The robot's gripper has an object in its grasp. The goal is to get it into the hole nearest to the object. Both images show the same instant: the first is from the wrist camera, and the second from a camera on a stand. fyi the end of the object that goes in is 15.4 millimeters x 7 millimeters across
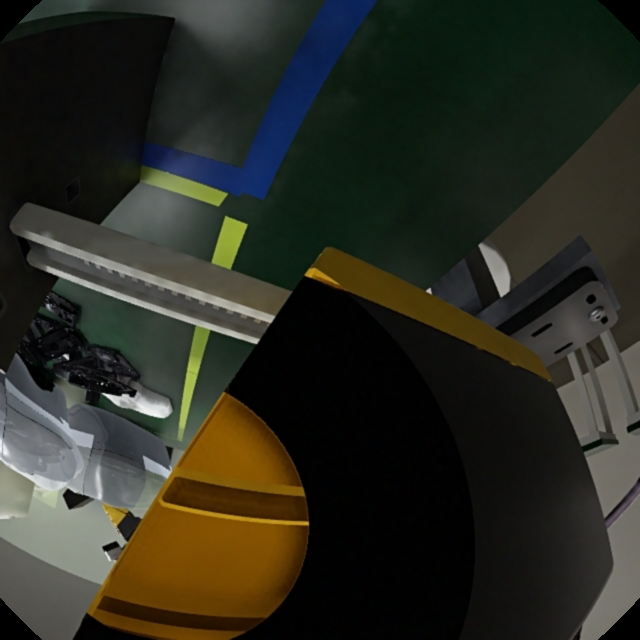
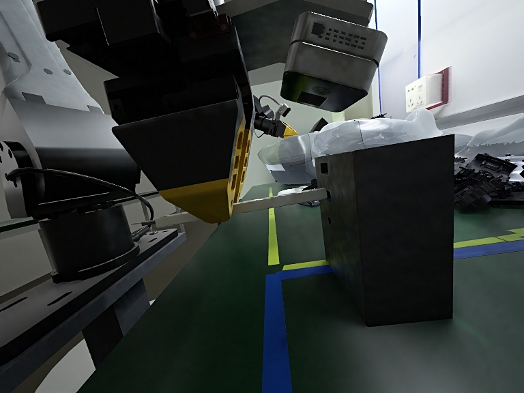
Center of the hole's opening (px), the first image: (29, 235)
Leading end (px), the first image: (25, 234)
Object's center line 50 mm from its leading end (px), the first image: (224, 303)
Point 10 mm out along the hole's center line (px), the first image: (57, 245)
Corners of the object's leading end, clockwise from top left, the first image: (25, 198), (42, 242), (27, 266), (5, 223)
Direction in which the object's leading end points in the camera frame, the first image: [-0.89, -0.30, -0.35]
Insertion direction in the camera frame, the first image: [-0.89, -0.32, -0.33]
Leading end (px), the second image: (324, 192)
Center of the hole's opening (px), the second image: (326, 195)
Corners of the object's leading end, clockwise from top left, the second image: (320, 187), (326, 187), (328, 198), (322, 197)
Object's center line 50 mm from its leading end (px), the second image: (251, 205)
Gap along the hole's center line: 2.8 mm
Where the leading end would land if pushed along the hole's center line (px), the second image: (328, 192)
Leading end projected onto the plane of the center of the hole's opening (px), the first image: (18, 231)
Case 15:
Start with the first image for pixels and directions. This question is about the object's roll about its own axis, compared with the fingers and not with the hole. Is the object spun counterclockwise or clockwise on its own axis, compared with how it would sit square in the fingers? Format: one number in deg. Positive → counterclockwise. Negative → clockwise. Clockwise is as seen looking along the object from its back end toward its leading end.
+10
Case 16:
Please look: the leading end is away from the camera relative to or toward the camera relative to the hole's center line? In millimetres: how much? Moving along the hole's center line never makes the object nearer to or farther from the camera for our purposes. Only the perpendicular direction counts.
Toward, 5.0 mm
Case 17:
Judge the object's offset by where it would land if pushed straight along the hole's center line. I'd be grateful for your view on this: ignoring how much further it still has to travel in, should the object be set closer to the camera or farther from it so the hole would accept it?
farther
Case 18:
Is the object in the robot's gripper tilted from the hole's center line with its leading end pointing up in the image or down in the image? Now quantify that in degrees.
Down, 1°
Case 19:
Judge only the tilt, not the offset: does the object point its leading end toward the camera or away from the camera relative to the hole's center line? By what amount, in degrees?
Toward, 1°
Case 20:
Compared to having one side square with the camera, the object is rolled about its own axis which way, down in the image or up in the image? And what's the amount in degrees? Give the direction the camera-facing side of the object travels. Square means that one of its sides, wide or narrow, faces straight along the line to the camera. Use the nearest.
Up, 28°
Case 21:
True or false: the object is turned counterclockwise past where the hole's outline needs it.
True
